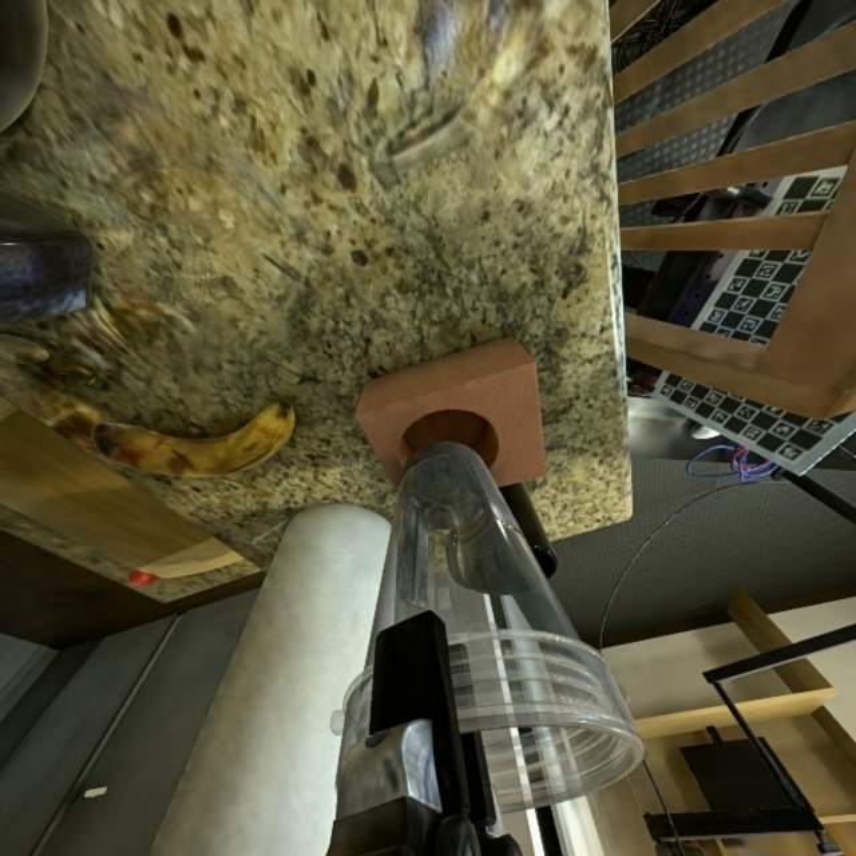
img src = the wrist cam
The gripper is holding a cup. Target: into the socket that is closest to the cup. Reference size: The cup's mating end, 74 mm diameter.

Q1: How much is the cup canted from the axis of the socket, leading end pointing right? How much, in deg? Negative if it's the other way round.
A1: -1
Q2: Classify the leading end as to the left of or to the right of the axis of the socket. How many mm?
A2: 7.0 mm left
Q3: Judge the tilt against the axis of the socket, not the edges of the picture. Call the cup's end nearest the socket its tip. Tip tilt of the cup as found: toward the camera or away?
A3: As found, the tip is tilted 6° away from the camera.
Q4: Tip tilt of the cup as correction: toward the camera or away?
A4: As correction, the tip should be tilted 6° toward the camera.
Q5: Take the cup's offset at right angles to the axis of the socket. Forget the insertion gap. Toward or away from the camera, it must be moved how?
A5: Toward the camera
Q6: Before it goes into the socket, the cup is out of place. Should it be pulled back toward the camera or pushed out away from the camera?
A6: Pulled back
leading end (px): (443, 476)
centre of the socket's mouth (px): (448, 452)
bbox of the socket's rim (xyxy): [398, 409, 498, 487]
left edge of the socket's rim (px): (398, 459)
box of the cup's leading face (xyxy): [401, 441, 484, 507]
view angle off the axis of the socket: 40°
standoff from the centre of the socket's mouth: 6.2 mm
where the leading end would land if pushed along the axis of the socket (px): (442, 471)
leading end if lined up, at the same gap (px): (449, 457)
